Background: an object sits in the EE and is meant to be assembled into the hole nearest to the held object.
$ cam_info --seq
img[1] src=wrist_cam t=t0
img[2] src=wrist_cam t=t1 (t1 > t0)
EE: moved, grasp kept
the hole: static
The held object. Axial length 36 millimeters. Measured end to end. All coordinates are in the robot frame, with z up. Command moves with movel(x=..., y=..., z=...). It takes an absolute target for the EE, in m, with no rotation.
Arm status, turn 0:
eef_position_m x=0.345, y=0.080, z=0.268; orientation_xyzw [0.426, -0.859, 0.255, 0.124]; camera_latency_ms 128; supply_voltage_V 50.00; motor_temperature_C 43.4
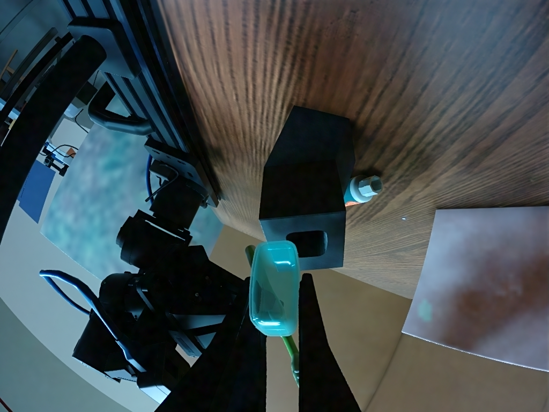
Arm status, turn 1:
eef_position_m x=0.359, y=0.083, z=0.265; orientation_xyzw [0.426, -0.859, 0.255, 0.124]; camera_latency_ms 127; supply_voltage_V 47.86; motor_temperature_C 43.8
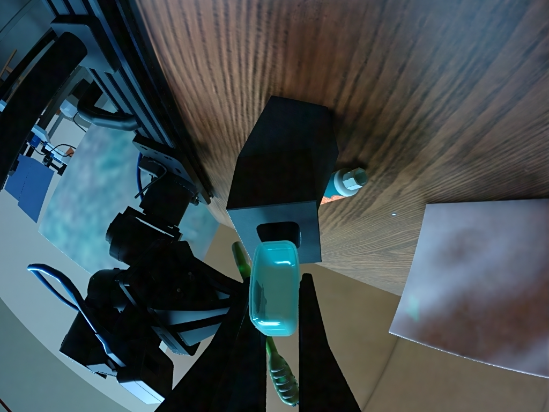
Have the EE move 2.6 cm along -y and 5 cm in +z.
movel(x=0.359, y=0.057, z=0.315)
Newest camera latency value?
127 ms
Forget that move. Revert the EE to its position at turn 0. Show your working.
Now at x=0.359, y=0.083, z=0.265
Move by x=-0.014, y=-0.003, z=0.003
x: 0.359 - 0.014 = 0.345
y: 0.083 - 0.003 = 0.080
z: 0.265 + 0.003 = 0.268
So: movel(x=0.345, y=0.080, z=0.268)
